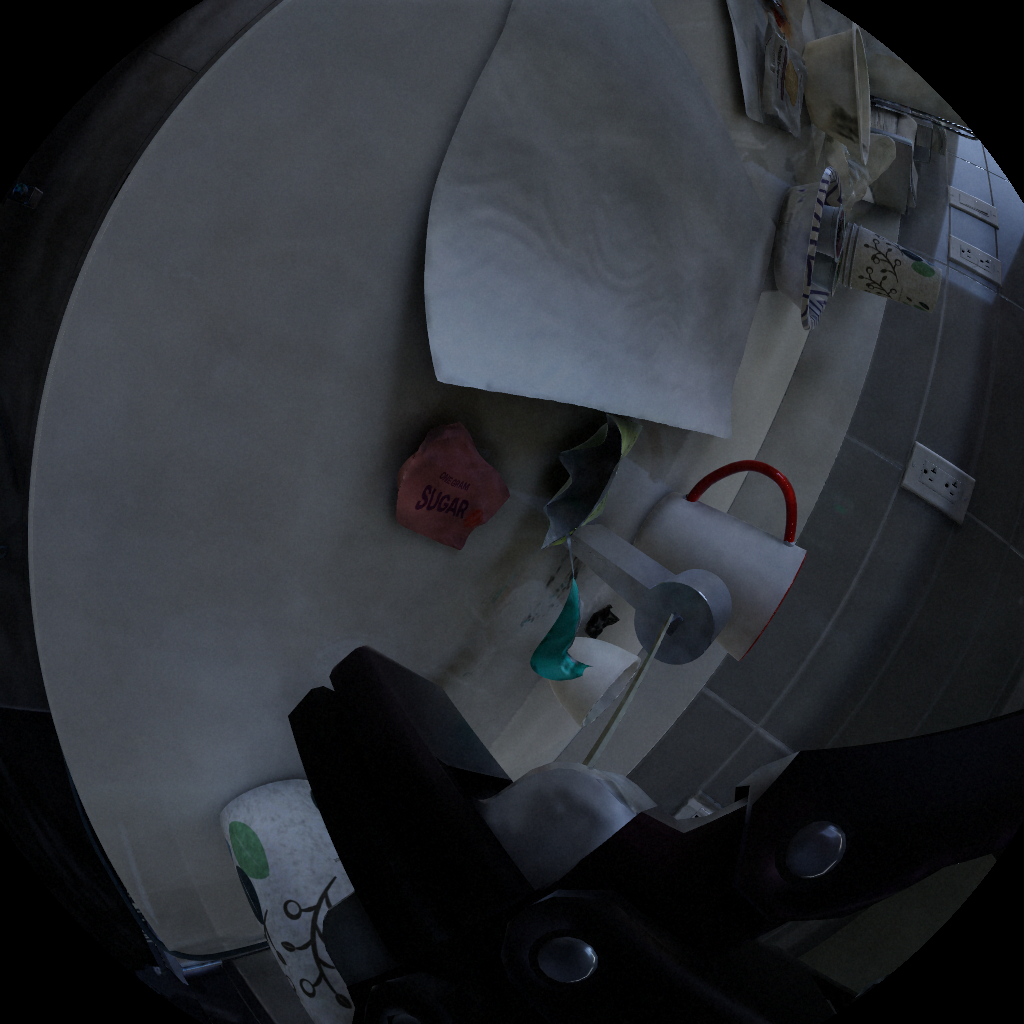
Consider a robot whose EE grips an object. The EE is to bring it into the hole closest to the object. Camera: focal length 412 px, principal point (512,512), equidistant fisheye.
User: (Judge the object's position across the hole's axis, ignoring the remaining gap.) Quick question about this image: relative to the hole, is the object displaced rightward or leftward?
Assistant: It's displaced leftward.
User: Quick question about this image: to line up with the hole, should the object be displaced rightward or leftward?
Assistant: It should be displaced rightward.
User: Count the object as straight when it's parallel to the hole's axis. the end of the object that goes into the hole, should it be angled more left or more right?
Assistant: right
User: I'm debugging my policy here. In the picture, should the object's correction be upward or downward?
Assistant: Downward
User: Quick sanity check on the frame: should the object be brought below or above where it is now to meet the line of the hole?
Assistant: Below
